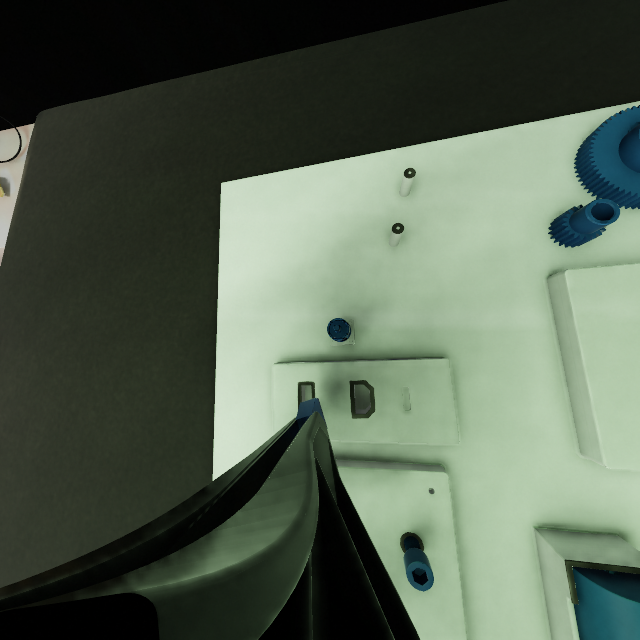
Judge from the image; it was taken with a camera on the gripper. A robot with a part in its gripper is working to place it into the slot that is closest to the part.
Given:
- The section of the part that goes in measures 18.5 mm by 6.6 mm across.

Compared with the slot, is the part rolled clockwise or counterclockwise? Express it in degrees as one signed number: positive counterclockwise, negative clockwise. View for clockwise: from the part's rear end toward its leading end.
17
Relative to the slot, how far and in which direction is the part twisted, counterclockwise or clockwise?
It's twisted 17° counterclockwise.
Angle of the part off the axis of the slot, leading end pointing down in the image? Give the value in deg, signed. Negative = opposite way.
2
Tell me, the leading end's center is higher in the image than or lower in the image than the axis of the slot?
Lower
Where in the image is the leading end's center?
[318, 414]
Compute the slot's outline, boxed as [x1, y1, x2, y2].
[300, 385, 312, 415]
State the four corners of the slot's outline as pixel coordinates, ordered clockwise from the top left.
[300, 385], [311, 385], [312, 415], [301, 415]
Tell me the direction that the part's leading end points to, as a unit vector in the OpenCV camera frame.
[0.22, 0.17, 0.96]
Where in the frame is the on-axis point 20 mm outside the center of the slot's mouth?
[298, 407]
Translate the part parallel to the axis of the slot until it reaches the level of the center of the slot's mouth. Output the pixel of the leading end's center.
[321, 409]
